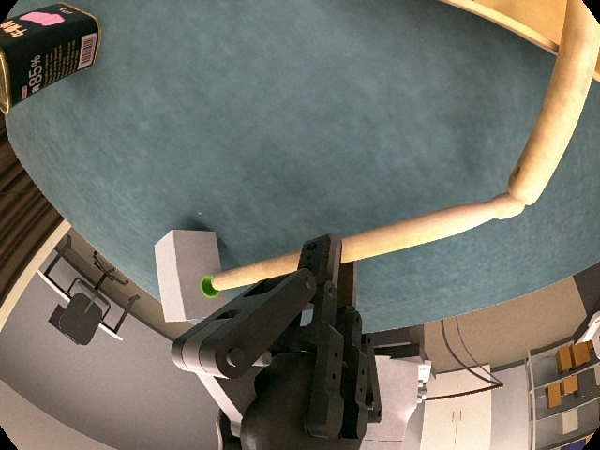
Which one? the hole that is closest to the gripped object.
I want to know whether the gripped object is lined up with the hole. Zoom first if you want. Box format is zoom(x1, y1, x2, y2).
zoom(150, 230, 250, 330)
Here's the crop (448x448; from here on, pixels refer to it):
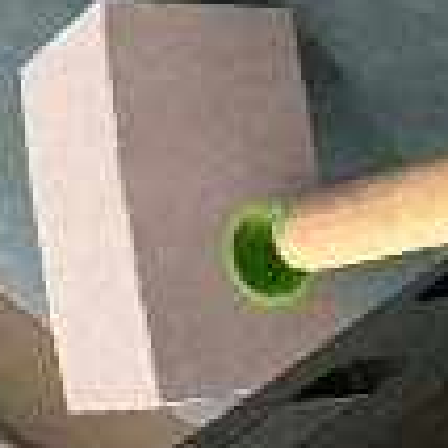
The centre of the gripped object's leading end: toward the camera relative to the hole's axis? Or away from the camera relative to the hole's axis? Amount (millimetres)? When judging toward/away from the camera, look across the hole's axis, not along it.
Away, 5.8 mm
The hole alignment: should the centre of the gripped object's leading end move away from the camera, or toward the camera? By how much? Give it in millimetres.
Toward, 5.8 mm
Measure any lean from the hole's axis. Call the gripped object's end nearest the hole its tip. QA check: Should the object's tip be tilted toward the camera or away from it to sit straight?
The tip should be tilted 4° away from the camera.
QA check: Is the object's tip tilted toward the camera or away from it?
The tip is tilted 4° toward the camera.
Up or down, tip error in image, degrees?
Up 3°
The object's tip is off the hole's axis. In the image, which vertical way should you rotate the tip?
Down
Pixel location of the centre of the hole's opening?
(271, 252)
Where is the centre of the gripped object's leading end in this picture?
(296, 235)
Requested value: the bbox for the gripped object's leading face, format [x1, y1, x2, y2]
[269, 202, 322, 268]
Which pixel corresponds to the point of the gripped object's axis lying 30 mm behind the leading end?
(388, 215)
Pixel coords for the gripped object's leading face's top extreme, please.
(287, 203)
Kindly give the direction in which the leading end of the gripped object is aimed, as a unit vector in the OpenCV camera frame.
[-0.81, 0.28, 0.52]
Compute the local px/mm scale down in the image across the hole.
4.9
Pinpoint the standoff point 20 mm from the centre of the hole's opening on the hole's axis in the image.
(321, 237)
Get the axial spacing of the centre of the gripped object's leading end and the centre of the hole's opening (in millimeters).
2.5 mm
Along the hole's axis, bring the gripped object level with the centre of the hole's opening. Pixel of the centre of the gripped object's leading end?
(290, 237)
